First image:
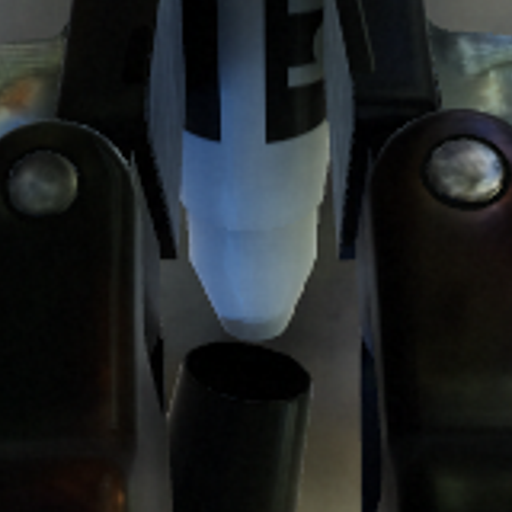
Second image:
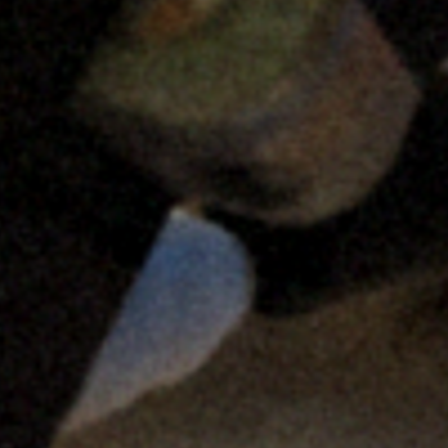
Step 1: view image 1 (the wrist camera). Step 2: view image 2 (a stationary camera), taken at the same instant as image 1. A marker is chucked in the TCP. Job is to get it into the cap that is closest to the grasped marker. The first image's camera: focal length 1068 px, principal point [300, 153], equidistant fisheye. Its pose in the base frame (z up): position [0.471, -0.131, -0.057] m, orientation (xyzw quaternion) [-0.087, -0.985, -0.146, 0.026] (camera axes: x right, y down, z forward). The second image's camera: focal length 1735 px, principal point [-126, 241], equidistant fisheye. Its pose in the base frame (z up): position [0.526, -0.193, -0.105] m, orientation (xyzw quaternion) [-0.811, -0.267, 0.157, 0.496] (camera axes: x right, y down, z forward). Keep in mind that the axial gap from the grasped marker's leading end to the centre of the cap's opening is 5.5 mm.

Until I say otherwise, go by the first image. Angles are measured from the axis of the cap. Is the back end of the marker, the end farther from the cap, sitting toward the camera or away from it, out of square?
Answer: Toward the camera
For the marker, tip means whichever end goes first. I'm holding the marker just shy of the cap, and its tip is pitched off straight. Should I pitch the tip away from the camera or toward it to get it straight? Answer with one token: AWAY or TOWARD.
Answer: TOWARD
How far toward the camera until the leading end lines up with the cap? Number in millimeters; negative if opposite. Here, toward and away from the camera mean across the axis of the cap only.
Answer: 2.7
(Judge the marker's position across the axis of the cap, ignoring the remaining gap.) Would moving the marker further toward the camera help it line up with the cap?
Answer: Yes
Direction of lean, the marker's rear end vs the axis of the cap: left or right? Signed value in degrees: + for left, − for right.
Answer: 9
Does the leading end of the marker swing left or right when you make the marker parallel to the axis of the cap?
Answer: Left
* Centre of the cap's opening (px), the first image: [248, 370]
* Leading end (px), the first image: [254, 319]
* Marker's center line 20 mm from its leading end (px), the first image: [251, 175]
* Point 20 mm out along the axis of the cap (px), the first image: [278, 213]
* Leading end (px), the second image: [214, 277]
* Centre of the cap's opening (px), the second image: [264, 230]
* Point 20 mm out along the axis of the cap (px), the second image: [80, 295]
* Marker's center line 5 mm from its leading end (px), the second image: [180, 284]
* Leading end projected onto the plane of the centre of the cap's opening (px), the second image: [261, 259]
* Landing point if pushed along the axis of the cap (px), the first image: [247, 360]
